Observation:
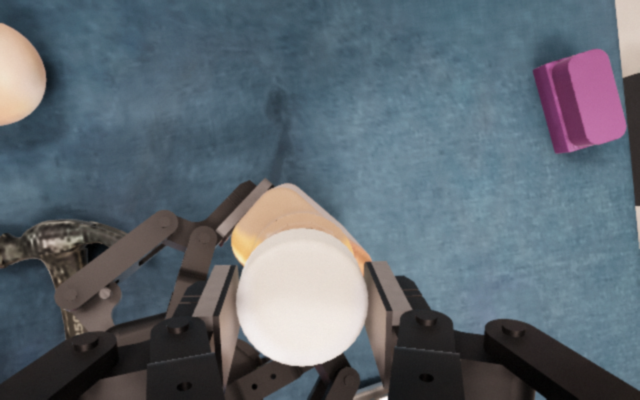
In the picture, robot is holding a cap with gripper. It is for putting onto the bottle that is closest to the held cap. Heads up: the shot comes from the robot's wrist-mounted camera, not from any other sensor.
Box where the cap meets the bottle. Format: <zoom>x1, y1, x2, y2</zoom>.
<zoom>210, 170, 440, 400</zoom>
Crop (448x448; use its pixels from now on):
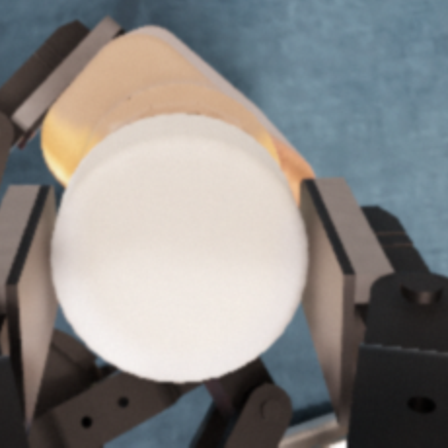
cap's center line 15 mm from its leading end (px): (180, 264)
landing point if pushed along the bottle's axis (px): (178, 206)

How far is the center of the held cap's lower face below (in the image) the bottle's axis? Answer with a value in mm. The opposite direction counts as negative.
2.0
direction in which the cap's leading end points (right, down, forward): [-0.05, -0.19, 0.98]

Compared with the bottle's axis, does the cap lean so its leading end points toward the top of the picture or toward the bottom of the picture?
up

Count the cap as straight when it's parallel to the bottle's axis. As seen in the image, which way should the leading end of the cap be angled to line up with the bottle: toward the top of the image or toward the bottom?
bottom

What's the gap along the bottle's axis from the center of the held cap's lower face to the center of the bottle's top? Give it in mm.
Unclear when looking along the axis: about 4 to 23 mm. A look from the side would settle it.
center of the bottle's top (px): (181, 195)
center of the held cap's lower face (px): (179, 229)
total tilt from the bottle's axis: 9°
